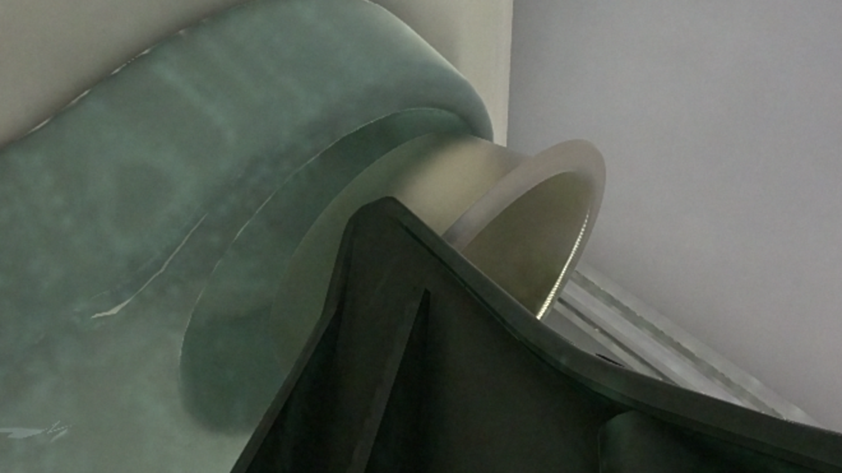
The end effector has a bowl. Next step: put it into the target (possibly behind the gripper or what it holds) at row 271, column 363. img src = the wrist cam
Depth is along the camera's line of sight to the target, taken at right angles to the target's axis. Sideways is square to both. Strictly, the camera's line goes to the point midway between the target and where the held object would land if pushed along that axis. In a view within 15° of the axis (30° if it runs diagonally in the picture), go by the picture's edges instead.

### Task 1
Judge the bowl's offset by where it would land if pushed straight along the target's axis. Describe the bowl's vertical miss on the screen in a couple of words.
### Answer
Too far up
